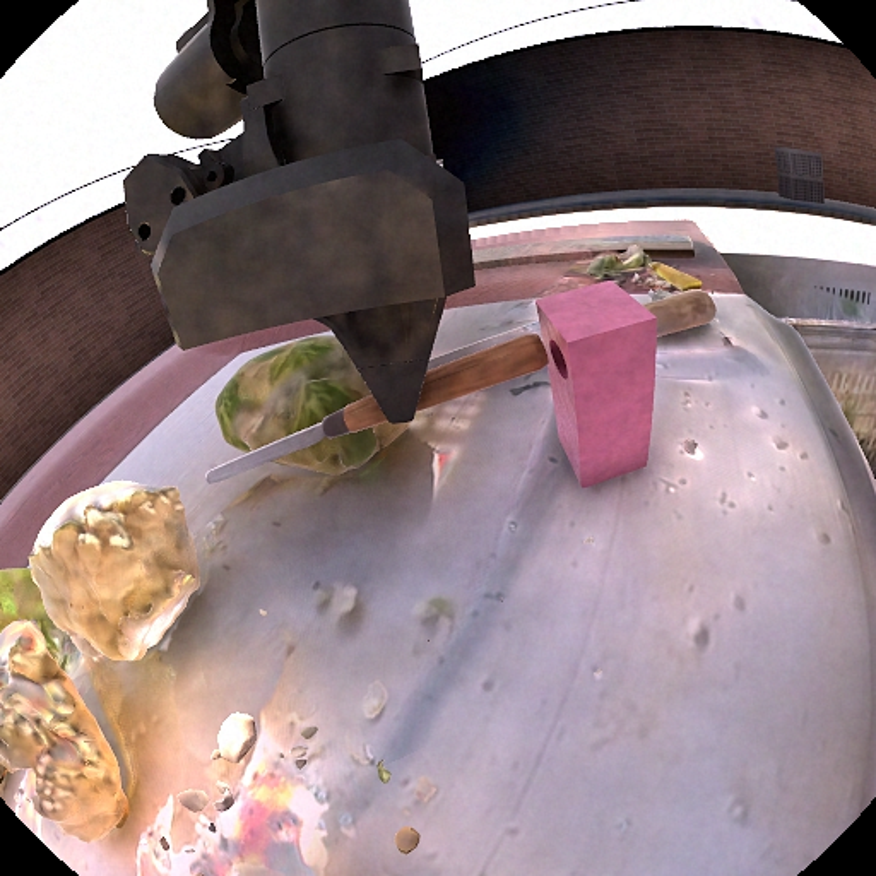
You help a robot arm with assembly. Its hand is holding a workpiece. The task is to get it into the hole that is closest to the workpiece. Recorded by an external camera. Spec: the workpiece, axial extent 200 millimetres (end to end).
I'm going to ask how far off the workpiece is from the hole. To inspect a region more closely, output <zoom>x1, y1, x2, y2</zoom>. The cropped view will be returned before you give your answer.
<zoom>330, 240, 570, 480</zoom>
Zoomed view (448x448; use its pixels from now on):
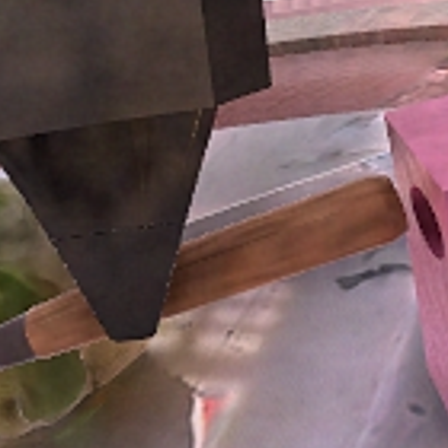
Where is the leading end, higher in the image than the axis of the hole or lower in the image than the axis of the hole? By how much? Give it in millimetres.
higher, 6 mm
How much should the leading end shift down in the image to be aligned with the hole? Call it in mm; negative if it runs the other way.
6
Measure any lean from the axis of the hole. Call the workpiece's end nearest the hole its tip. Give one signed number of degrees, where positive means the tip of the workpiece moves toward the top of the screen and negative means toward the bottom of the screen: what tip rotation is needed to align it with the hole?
-2
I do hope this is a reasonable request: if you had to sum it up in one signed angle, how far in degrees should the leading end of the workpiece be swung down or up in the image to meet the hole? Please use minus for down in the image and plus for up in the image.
-2°
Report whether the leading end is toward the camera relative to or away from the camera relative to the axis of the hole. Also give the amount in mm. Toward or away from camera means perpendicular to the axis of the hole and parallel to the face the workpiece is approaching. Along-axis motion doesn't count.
Can't tell exactly from this view: probably between 1 mm toward and 14 mm away. A closer look or another angle would help.
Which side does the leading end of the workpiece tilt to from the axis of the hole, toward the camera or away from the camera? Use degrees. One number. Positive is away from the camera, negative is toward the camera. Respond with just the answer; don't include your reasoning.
-2
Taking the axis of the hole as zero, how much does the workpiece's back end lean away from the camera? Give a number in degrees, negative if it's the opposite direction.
2
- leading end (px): [400, 201]
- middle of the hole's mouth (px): [426, 221]
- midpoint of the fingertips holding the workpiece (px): [140, 317]
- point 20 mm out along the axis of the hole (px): [343, 247]
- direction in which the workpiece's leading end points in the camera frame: [0.93, -0.32, -0.18]
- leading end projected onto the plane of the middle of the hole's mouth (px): [410, 198]
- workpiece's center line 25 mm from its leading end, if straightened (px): [301, 231]
